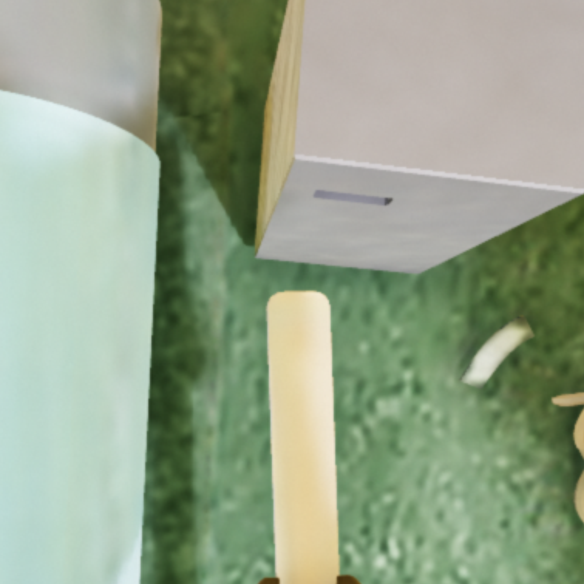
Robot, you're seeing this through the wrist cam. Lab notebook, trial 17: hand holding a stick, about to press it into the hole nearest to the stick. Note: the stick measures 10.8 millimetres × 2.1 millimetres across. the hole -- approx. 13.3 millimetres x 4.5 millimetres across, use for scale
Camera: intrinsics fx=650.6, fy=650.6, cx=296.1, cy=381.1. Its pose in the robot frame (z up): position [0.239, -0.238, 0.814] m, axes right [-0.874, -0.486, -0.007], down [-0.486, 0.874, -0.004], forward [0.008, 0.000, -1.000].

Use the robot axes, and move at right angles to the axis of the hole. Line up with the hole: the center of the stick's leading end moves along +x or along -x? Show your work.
Move right ≈ 8.2 mm, along [-0.91, -0.42, 0.02]
Move farther from the camera ≈ -2.3 mm, along [-0.02, -0.01, -1.00]
x: 8.2 × -0.91 + -2.3 × -0.02 = -7.4 mm
Answer: -x
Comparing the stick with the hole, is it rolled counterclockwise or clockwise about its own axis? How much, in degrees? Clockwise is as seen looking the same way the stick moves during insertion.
1° counterclockwise
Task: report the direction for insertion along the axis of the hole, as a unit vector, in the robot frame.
[0.42, -0.91, 0.00]
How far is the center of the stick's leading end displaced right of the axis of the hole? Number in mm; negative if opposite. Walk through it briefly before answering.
Leading end at (297, 292), hole at (352, 198)
Gap along the axis ≈ 16.1 mm
Pushed straight in, it lands at (304, 198)
Its miss has a component of 47.9 px left
Scale that way ≈ 5.88 px/mm
Offset = 47.9 / 5.88 = 8.1 mm
Answer: -8.1
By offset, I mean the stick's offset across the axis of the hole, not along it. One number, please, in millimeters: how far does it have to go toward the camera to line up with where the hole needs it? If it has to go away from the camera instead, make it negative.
+2.3 mm
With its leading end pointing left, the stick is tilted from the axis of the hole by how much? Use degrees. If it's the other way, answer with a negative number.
6
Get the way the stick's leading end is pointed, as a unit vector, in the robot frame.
[0.52, -0.86, 0.01]
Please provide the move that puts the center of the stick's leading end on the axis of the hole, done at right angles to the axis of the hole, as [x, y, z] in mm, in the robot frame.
[-7.3, -3.4, 2.4]
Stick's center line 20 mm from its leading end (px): (301, 408)
